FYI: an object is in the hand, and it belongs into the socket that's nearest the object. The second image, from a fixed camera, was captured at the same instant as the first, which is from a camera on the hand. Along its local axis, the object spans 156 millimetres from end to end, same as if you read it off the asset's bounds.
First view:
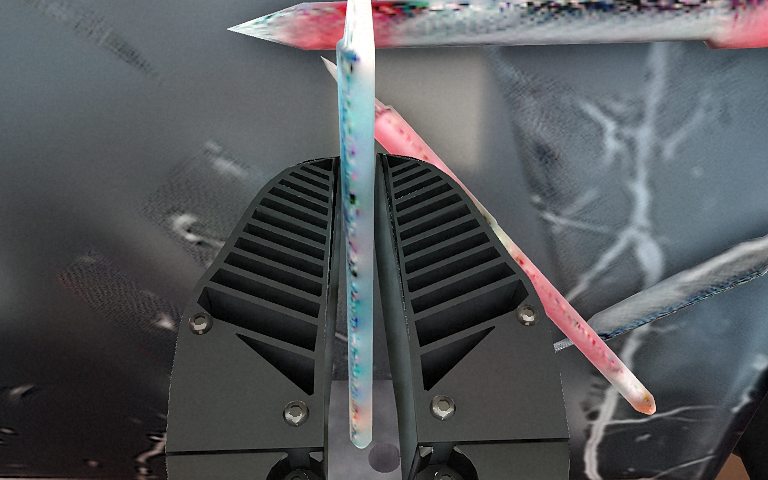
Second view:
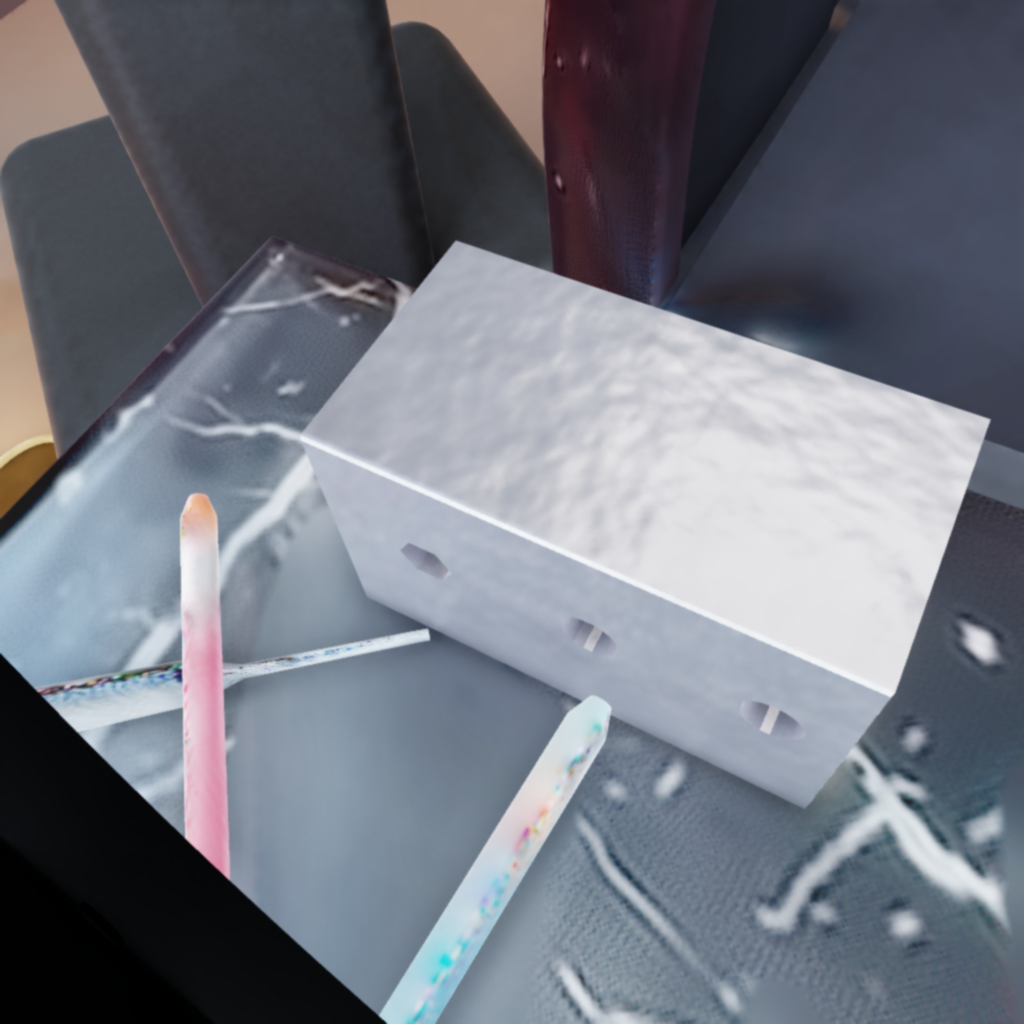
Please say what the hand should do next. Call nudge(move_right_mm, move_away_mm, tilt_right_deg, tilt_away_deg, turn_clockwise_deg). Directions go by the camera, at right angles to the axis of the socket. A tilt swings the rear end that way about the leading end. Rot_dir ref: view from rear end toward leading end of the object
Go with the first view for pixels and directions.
nudge(7.1, -0.4, -3, 3, 0)
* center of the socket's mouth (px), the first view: (384, 457)
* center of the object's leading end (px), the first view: (361, 442)
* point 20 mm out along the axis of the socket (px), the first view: (382, 423)
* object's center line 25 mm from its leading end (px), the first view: (361, 399)
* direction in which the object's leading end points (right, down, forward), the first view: [-0.02, 0.72, 0.69]
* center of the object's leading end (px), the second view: (600, 703)
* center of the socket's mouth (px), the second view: (587, 636)
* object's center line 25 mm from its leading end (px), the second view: (517, 838)
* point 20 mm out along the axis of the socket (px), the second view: (531, 739)
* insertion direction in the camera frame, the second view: [0.48, -0.76, 0.44]
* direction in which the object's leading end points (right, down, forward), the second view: [0.53, -0.71, 0.46]
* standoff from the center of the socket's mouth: 9.8 mm
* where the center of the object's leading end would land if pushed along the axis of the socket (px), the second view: (626, 653)
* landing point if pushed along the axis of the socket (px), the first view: (363, 458)
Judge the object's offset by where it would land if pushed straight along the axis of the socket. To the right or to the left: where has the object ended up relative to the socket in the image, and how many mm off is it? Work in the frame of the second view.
To the right, 6.9 mm
